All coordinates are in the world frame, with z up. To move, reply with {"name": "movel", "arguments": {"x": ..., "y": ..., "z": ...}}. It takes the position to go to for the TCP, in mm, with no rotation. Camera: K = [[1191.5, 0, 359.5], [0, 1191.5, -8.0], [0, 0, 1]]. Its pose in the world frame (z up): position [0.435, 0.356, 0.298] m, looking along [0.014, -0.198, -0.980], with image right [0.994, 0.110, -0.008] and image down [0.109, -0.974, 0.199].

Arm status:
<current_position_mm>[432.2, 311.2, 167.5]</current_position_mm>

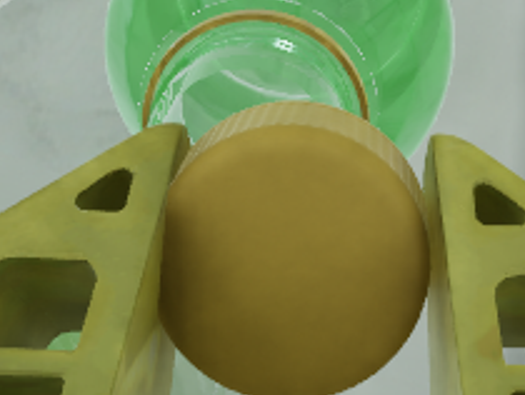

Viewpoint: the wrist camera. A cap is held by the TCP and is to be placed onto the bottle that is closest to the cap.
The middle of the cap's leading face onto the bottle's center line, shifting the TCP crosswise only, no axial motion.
{"name": "movel", "arguments": {"x": 425.1, "y": 315.3, "z": 167.5}}
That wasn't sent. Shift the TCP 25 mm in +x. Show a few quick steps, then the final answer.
Now at [432.2, 311.2, 167.5]
Move by [25.0, 0.0, 0.0]
x: 432.2 + 25.0 = 457.2
y: 311.2 + 0.0 = 311.2
z: 167.5 + 0.0 = 167.5
Final answer: {"name": "movel", "arguments": {"x": 457.2, "y": 311.2, "z": 167.5}}
